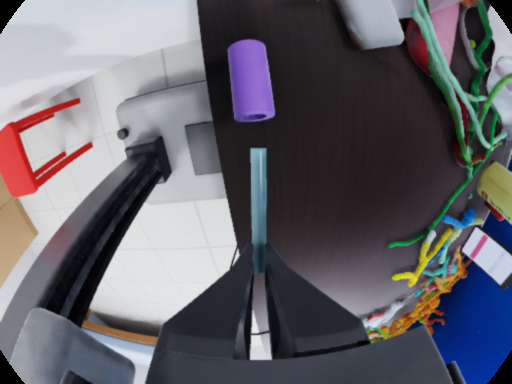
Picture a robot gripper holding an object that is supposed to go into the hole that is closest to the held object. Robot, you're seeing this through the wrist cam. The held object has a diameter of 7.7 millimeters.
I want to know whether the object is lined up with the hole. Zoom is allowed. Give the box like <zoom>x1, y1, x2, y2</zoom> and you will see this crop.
<zoom>210, 90, 320, 200</zoom>
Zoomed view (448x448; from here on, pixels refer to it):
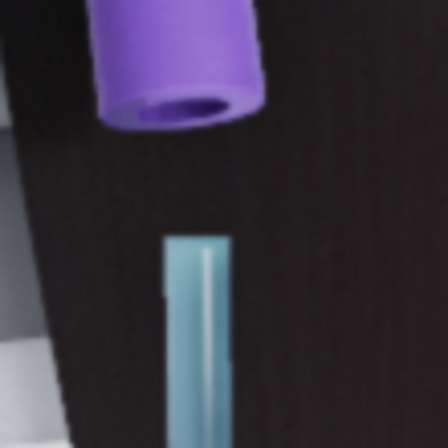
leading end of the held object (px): (197, 237)
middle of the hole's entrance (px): (182, 111)
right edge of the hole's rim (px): (231, 105)
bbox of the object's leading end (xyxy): [165, 237, 228, 238]
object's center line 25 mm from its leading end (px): (199, 440)
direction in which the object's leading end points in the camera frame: [-0.01, -0.98, -0.20]
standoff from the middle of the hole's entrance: 15.7 mm
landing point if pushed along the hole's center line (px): (182, 111)
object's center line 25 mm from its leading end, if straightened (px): (220, 441)
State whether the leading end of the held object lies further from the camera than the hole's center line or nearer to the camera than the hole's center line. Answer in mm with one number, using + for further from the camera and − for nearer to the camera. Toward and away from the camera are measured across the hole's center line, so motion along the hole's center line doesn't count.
0.5
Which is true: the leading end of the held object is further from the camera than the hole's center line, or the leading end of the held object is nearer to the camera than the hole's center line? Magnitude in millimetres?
further, 0.5 mm
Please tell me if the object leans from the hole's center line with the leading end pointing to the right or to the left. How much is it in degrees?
right, 6 deg
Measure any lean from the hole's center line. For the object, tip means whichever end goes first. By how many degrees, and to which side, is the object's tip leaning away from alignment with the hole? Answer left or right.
6 degrees, right
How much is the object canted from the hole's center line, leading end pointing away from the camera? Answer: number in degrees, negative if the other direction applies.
-4
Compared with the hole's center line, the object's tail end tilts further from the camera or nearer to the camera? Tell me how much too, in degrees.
further, 4 deg
